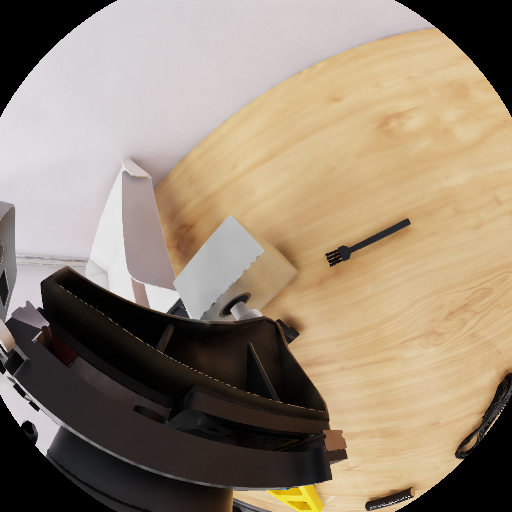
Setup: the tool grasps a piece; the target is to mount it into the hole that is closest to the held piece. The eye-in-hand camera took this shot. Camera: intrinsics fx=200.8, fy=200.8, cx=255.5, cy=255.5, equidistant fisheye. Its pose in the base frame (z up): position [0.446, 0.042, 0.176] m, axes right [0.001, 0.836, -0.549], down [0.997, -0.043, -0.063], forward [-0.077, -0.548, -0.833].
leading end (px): (236, 306)
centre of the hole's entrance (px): (235, 305)
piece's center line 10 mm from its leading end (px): (245, 317)
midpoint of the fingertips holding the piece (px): (248, 326)
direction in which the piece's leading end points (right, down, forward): [-0.61, -0.62, 0.49]
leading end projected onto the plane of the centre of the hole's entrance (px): (236, 306)
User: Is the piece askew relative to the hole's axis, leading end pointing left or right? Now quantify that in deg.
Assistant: 1° left
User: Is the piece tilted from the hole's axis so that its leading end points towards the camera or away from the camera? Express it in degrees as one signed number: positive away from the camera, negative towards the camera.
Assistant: 3
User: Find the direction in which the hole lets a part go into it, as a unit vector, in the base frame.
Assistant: [-0.69, -0.72, 0.00]
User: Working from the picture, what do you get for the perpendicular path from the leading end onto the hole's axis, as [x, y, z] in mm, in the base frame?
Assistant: [-0.9, 0.9, 2.4]
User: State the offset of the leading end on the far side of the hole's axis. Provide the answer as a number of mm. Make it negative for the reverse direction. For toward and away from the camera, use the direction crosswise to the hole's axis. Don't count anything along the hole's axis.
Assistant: 2.7
